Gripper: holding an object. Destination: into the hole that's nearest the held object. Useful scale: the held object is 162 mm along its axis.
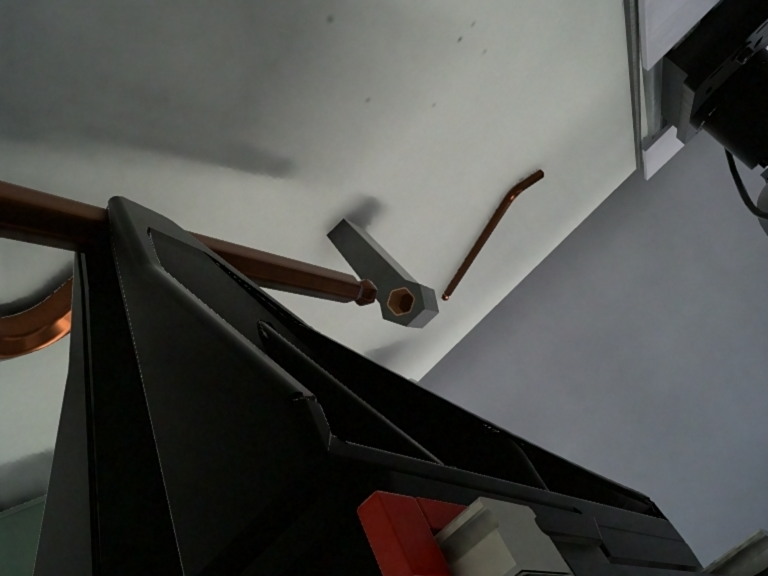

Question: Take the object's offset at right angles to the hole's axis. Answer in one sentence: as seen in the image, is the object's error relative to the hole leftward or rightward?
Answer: Its error is rightward.
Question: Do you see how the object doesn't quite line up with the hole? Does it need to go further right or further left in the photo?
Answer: It needs to go further left.
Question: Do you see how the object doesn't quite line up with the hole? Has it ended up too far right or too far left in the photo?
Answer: It's ended up too far right.
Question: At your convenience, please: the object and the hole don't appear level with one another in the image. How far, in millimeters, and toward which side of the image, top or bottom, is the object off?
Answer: Toward the bottom, 1.1 mm
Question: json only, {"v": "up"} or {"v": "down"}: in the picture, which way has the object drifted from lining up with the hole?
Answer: {"v": "down"}
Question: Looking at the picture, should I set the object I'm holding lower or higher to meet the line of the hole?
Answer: higher
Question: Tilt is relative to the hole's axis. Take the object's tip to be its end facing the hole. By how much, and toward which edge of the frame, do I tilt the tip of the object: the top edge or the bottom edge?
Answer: 3° toward the top edge
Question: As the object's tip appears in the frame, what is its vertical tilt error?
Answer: Tip tilted down
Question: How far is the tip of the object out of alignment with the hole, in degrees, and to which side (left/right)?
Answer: 13 degrees, right
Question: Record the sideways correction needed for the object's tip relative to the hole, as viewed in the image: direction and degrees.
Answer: Left, 13°
